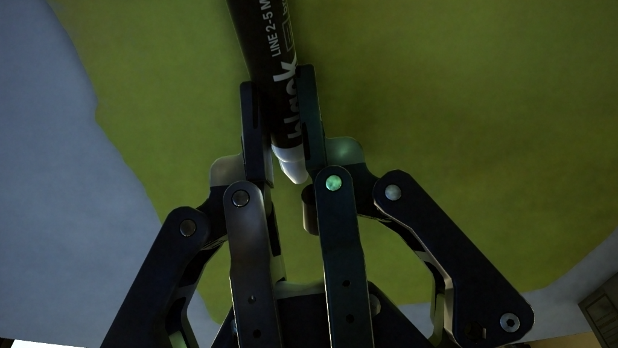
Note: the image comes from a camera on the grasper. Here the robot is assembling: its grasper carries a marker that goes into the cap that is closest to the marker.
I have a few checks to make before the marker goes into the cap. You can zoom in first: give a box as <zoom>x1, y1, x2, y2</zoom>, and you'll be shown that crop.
<zoom>230, 70, 400, 240</zoom>
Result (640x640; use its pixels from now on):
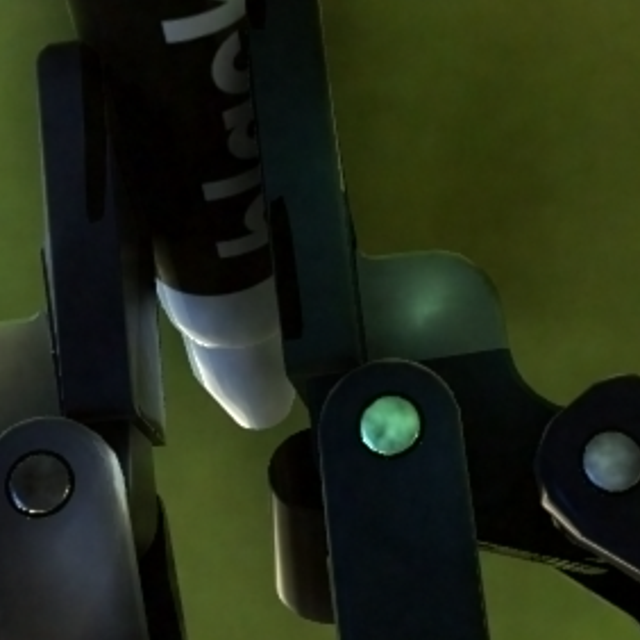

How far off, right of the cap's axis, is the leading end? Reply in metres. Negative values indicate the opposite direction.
-0.0068

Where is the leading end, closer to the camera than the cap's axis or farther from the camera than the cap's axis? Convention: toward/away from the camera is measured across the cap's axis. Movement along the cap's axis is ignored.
Farther

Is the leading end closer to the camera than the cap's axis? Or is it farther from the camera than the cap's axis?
Farther

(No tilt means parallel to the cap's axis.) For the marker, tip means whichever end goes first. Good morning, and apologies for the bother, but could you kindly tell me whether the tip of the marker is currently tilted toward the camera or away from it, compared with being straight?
Away

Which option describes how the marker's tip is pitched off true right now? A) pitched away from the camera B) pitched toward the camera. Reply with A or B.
A

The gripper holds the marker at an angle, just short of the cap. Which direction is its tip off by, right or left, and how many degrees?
Right, 2.1 degrees

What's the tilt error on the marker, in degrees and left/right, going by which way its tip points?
2.1° right
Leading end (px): [261, 405]
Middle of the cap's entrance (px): [323, 467]
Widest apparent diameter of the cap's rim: 109 px
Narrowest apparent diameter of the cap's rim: 83 px
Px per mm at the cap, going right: 7.4
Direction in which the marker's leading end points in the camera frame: [0.13, 0.65, 0.75]
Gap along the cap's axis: 0.0115 m
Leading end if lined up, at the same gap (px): [315, 409]
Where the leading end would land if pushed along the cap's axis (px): [271, 463]
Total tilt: 3.3°
